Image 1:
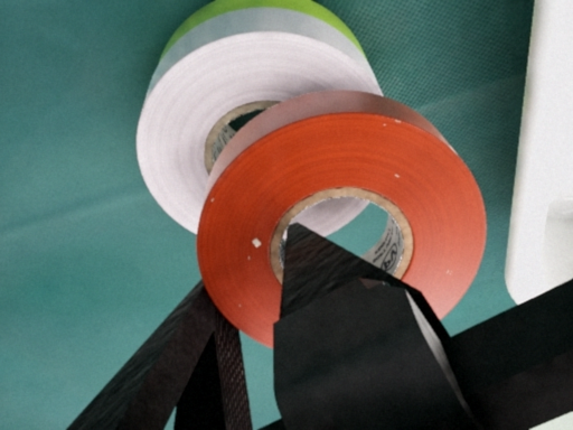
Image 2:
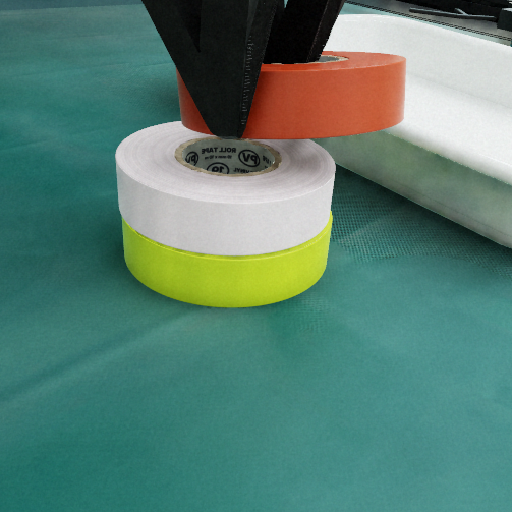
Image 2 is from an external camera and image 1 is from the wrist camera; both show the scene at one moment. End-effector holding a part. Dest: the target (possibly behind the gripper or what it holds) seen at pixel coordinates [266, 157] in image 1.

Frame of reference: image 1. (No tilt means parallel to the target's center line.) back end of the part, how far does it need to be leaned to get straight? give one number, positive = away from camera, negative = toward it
+10.7°
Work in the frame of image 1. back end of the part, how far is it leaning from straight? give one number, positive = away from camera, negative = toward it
-10.7°
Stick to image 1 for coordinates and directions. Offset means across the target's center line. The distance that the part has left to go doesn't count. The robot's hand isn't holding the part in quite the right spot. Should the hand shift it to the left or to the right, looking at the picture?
It should shift it to the left.
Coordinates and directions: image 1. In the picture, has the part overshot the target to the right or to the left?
It has overshot to the right.
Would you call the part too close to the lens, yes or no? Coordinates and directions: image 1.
No
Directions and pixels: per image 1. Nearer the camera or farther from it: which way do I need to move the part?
Nearer the camera.
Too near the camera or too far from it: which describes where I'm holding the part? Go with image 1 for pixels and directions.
Too far from it.
